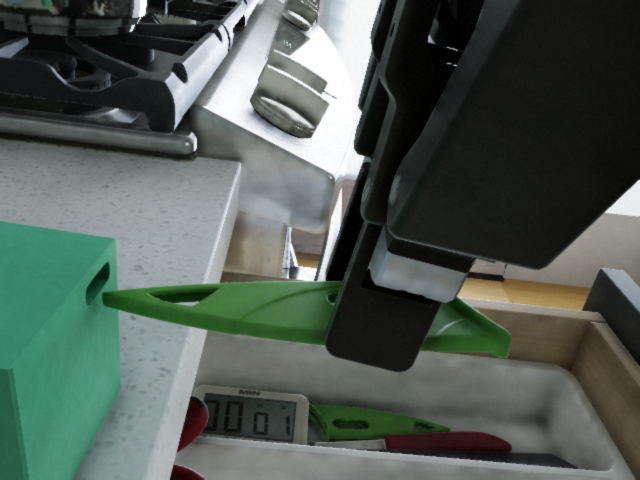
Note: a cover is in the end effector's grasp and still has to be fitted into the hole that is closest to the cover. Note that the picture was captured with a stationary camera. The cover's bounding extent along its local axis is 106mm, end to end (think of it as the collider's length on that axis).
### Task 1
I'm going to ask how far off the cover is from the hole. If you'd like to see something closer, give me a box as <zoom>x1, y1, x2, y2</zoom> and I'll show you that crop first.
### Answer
<zoom>20, 140, 310, 430</zoom>
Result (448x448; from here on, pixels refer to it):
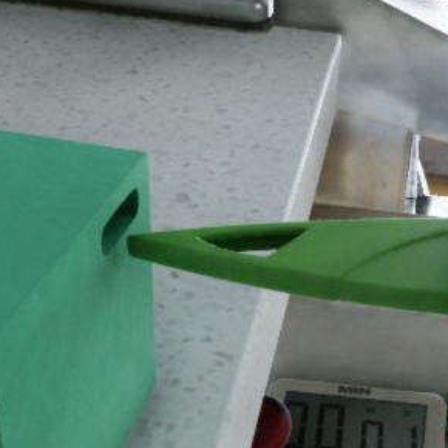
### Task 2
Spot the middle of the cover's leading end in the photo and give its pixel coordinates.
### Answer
[129, 245]
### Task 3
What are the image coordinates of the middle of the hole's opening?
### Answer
[120, 221]
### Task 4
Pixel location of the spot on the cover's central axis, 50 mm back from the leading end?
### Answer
[415, 264]
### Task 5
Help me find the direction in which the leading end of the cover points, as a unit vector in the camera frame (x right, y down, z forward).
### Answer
[-1.00, -0.06, 0.05]
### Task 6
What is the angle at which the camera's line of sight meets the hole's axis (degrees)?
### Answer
70°
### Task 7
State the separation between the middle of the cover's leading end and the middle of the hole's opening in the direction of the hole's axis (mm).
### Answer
1.3 mm
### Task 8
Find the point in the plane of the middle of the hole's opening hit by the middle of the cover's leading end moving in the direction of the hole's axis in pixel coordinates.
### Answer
[122, 244]
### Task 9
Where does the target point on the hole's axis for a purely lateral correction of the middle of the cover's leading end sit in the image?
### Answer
[128, 222]
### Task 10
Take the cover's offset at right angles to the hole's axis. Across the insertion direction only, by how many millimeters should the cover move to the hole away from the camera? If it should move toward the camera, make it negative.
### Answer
-3.1 mm
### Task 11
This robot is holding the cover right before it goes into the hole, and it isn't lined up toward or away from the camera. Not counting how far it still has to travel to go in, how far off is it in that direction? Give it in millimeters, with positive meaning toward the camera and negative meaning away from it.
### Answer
-3.1 mm
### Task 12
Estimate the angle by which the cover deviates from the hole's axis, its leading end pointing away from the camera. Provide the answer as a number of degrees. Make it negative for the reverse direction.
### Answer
4
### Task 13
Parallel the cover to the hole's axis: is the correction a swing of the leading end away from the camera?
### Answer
no
